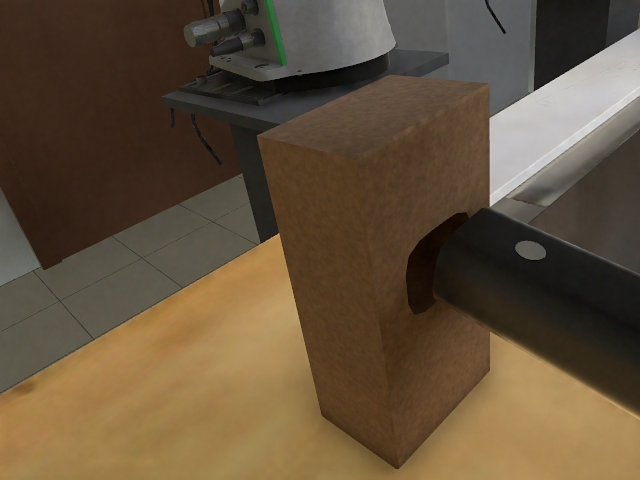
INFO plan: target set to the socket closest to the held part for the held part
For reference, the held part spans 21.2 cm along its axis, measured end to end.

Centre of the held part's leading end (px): (459, 251)
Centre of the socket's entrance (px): (440, 262)
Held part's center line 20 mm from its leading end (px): (530, 286)
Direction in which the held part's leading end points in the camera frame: [-0.70, -0.42, 0.57]
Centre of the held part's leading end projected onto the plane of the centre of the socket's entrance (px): (454, 249)
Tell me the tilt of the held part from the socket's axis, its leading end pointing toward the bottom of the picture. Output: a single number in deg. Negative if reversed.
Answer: -8
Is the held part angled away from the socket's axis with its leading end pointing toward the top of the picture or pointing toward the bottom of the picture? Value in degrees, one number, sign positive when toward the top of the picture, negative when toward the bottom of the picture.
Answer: +8
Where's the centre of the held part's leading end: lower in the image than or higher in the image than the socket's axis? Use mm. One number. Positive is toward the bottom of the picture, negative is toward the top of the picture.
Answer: -4.3
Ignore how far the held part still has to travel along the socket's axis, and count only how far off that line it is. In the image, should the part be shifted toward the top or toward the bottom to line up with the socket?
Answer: Toward the bottom
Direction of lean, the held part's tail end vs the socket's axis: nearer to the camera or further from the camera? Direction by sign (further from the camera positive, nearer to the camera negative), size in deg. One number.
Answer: +7
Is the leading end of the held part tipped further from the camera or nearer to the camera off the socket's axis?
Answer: Nearer
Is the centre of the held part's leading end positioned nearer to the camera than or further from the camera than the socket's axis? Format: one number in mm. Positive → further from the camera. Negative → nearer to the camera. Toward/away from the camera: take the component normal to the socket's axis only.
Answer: +4.5
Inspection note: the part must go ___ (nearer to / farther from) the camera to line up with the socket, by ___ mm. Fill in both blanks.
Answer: Nearer to, 4.5 mm
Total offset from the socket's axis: 6.2 mm
